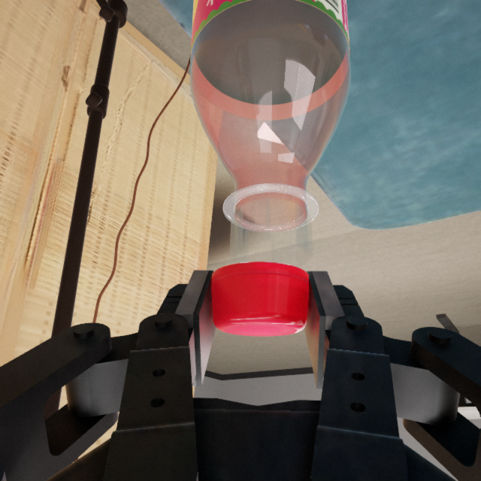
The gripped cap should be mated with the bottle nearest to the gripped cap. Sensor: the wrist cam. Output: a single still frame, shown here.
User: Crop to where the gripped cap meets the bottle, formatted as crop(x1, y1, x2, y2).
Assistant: crop(120, 190, 320, 390)
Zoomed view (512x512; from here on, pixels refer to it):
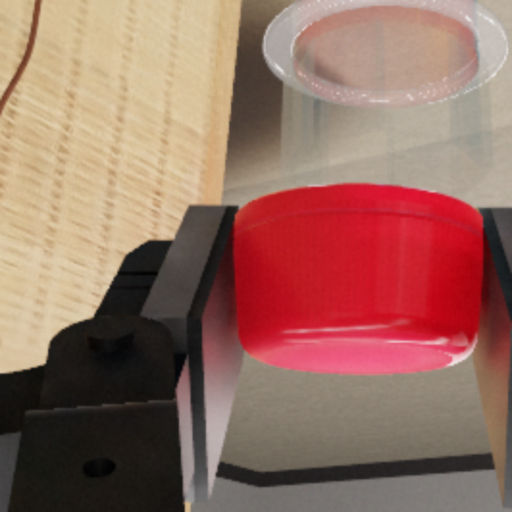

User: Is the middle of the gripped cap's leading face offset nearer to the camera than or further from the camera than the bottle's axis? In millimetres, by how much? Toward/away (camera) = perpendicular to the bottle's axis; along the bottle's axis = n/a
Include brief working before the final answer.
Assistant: Leading end at (358, 219), bottle at (386, 171)
Gap along the axis ≈ 3.7 mm
Pushed straight on, it lands at (358, 192)
Its miss has a component of 21.0 px further from the camera
Scale that way ≈ 3.04 px/mm
Offset = 21.0 / 3.04 = 6.9 mm
=> Further, 6.9 mm

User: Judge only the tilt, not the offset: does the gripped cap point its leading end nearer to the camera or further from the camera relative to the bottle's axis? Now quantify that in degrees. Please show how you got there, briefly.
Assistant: Leading end at (358, 219)
10 mm back along its center line: (357, 296)
If it were straight, that would be at (358, 294)
The difference has a component of 2.0 px further from the camera
At about 2.39 px/mm, that's 2.0 / 2.39 = 0.8 mm
Its back end leans asin(0.8 / 10) = 5° that way, so its leading end points nearer to the camera
=> Nearer, 5°

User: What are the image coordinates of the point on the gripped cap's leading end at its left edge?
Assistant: (235, 219)

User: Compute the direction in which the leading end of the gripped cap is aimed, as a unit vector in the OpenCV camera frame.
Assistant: [0.02, -0.94, 0.35]

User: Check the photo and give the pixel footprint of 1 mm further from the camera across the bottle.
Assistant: 3.2

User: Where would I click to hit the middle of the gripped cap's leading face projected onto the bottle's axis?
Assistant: (386, 199)
